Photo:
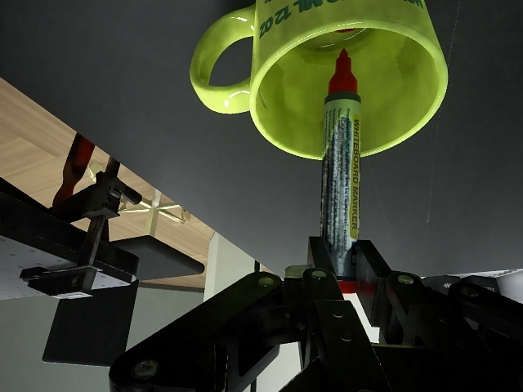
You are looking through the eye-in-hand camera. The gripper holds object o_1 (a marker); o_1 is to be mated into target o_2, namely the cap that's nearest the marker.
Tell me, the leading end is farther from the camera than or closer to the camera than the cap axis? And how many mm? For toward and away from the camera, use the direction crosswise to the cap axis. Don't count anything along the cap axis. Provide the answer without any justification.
Closer, 4.8 mm
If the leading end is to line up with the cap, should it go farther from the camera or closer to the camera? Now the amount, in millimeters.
Farther, 4.8 mm
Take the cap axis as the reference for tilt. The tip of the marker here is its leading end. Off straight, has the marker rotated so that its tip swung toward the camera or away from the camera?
Away from the camera
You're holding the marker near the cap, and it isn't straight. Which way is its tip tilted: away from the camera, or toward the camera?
away
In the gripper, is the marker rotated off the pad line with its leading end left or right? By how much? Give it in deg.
Right, 1°
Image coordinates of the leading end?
x=343, y=48
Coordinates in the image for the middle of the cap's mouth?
x=344, y=25
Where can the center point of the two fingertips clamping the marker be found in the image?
x=336, y=258
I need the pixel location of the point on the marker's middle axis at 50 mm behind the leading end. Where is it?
x=341, y=144
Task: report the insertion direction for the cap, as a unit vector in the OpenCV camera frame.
[0.01, -1.00, -0.04]
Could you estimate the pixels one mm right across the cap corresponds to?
2.0
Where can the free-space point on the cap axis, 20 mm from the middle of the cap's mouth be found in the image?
x=343, y=64
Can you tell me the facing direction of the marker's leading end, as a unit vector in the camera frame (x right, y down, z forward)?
[0.06, -0.99, 0.14]
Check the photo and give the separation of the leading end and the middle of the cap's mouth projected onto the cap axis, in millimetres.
13.6 mm
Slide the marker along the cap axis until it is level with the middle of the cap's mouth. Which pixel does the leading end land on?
x=344, y=21
